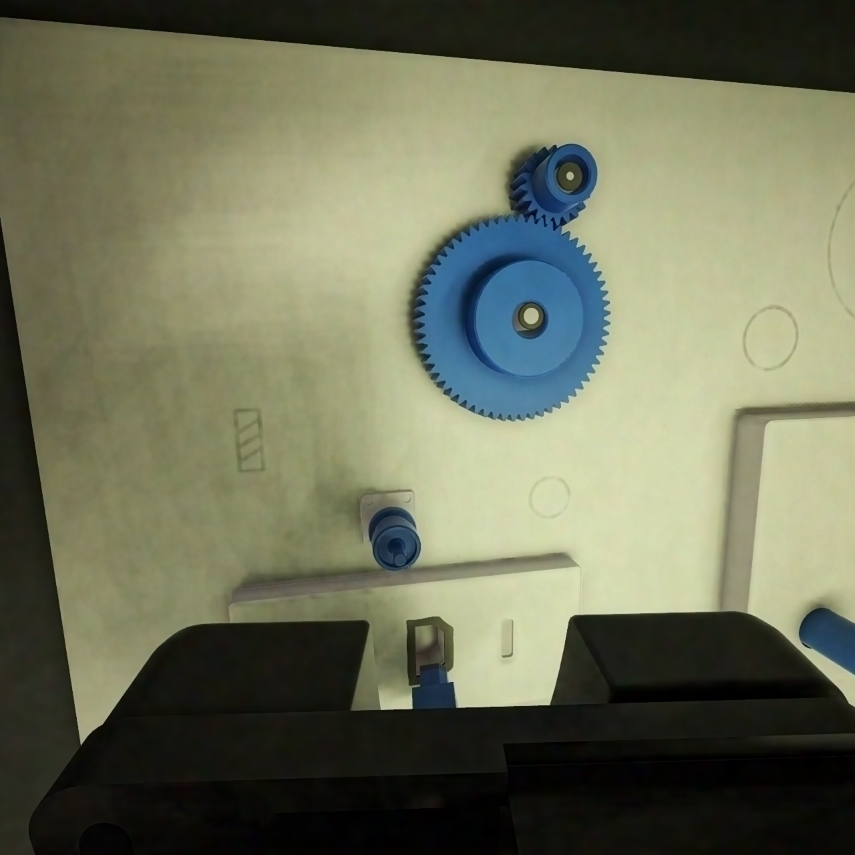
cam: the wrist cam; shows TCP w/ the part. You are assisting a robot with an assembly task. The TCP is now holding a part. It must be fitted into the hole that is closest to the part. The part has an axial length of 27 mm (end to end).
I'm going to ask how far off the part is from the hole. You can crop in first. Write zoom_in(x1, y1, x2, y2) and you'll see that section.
zoom_in(340, 570, 500, 730)
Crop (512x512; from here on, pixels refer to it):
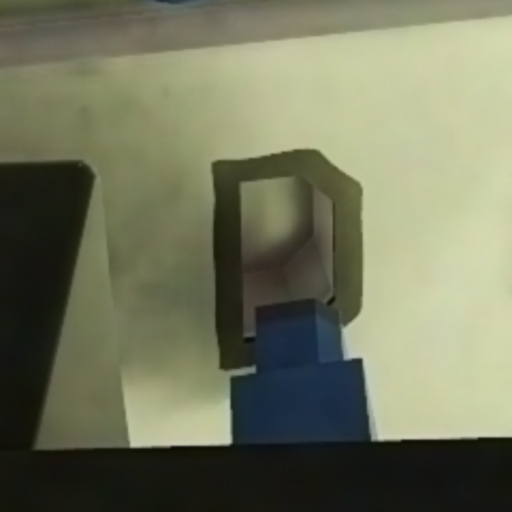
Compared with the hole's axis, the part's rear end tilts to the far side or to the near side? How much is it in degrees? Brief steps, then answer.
Leading end at (309, 366)
10 mm back along its center line: (314, 452)
If it were straight, that would be at (330, 438)
The difference has a component of 8.6 px to the far side
At about 9.28 px/mm, that's 8.6 / 9.28 = 0.9 mm
Its rear end leans asin(0.9 / 10) = 5° that way, so its leading end points to the near side
So: 5 deg to the far side
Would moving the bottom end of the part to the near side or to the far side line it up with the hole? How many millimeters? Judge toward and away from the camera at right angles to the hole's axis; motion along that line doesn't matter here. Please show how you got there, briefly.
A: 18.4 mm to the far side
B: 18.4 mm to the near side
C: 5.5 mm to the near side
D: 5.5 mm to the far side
Leading end at (309, 366), hole at (288, 258)
Gap along the axis ≈ 9.4 mm
Pushed straight in, it lands at (291, 307)
Its miss has a component of 46.8 px to the far side
Scale that way ≈ 8.44 px/mm
Offset = 46.8 / 8.44 = 5.5 mm
So: C
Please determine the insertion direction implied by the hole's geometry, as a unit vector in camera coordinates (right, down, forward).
[-0.18, -0.15, 0.97]
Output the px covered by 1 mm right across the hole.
9.6
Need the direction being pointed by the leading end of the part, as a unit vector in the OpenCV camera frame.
[-0.03, -0.29, 0.96]
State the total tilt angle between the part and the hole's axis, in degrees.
12
